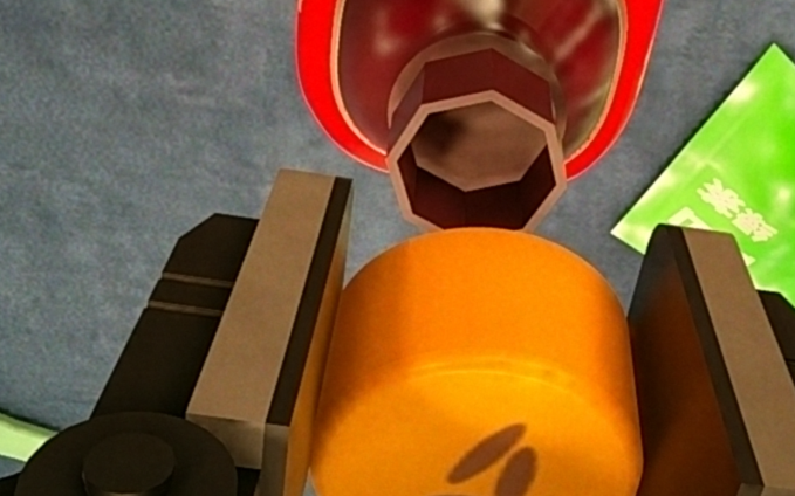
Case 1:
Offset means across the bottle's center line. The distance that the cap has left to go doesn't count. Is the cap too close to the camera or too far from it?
Too close
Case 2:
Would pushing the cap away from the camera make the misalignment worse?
No
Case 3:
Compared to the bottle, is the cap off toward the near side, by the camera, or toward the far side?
Toward the near side, 4.0 mm.
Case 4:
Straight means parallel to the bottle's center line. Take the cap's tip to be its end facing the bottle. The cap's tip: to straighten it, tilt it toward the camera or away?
Away, by 5°.
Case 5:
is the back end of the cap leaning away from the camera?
yes
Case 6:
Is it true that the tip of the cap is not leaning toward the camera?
No
